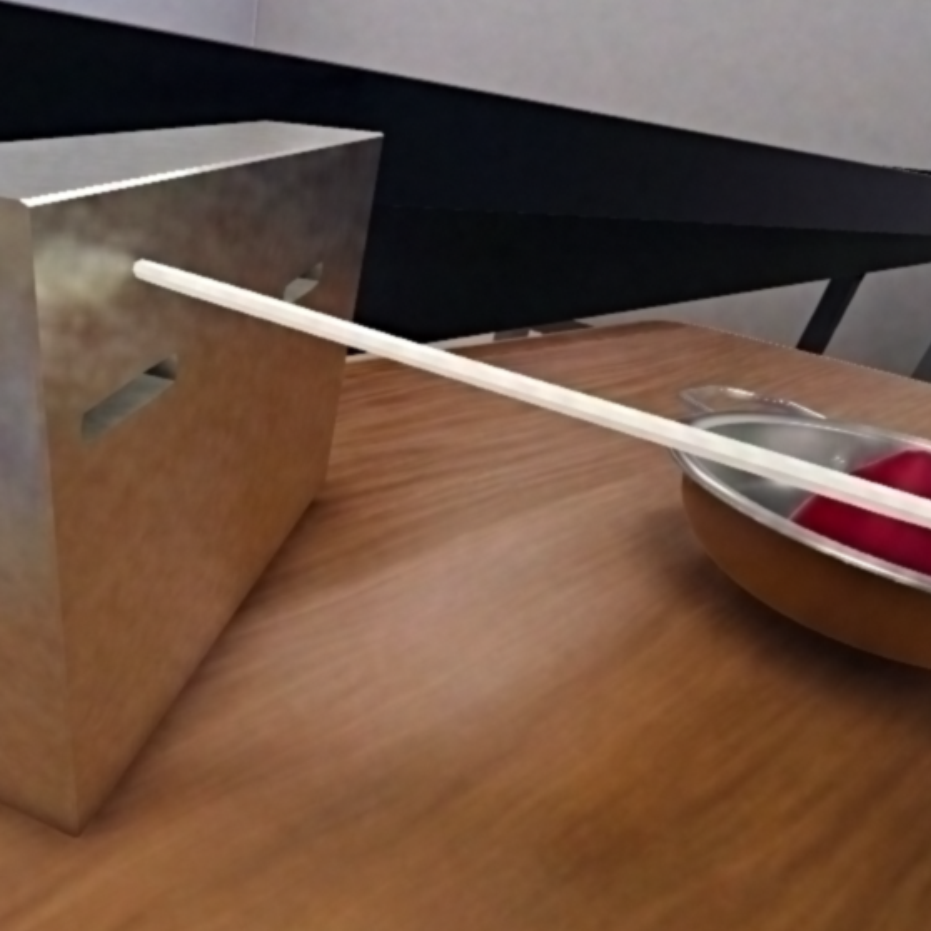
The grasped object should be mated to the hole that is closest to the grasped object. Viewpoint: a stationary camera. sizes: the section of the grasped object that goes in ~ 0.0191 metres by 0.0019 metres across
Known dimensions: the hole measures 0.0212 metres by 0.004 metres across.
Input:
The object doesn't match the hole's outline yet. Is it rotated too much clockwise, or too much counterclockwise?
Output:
It's rotated too much clockwise.
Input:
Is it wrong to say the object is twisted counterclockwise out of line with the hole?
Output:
Yes
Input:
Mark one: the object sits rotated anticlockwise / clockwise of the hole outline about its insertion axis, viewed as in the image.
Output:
clockwise
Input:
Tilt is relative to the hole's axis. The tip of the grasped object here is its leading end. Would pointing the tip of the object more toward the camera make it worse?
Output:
Yes
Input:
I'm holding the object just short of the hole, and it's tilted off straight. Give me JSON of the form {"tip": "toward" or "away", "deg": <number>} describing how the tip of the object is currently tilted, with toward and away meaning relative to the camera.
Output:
{"tip": "toward", "deg": 11}
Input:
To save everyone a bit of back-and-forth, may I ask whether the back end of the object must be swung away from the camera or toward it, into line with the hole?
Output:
Toward
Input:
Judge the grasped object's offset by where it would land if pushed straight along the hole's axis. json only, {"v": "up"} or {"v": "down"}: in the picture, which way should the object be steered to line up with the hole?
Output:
{"v": "down"}
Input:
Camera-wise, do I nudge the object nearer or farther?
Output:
farther
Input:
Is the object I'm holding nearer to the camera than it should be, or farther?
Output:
It's nearer than it should be.
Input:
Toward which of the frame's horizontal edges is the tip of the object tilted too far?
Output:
Toward the top edge
